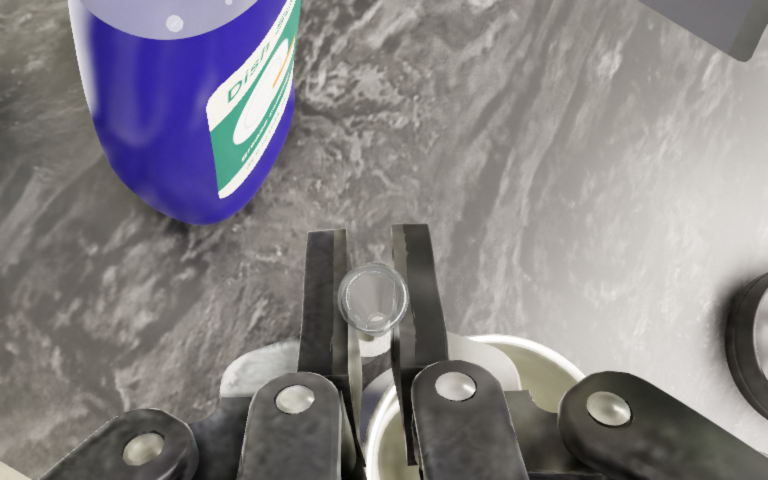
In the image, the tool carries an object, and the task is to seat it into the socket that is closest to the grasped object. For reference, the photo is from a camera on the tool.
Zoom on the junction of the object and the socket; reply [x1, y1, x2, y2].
[310, 280, 410, 380]
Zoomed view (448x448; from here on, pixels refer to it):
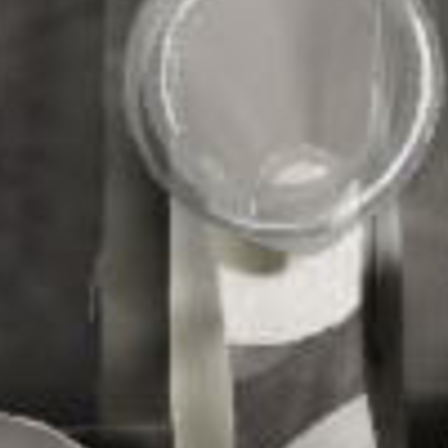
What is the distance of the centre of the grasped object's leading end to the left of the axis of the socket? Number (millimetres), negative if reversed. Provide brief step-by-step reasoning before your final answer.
Leading end at (303, 200), socket at (260, 204)
Gap along the axis ≈ 4.5 mm
Pushed straight in, it lands at (296, 206)
Its miss has a component of 36.3 px to the right
Scale that way ≈ 10.69 px/mm
Offset = 36.3 / 10.69 = 3.4 mm
Final answer: -3.4
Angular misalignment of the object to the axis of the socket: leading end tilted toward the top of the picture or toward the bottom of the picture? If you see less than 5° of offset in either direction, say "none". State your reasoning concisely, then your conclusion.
Leading end at (303, 200)
50 mm back along its center line: (301, 188)
If it were straight, that would be at (396, 114)
The difference has a component of 74.5 px toward the bottom of the picture
At about 12.81 px/mm, that's 74.5 / 12.81 = 5.8 mm
Its rear end leans asin(5.8 / 50) = 7° that way, so its leading end points toward the top of the picture
Final answer: up
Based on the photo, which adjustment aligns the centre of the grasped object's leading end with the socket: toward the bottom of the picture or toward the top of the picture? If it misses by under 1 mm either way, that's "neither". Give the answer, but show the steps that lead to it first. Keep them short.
Leading end at (303, 200), socket at (260, 204)
Gap along the axis ≈ 4.5 mm
Pushed straight in, it lands at (296, 206)
Its miss has a component of 0.9 px toward the bottom of the picture
Scale that way ≈ 10.76 px/mm
Offset = 0.9 / 10.76 = 0.1 mm
Final answer: neither
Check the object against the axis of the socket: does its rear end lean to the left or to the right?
left
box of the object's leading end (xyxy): [247, 144, 359, 256]
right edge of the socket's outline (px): (331, 206)
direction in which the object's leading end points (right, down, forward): [0.00, 0.13, 0.99]
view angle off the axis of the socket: 11°
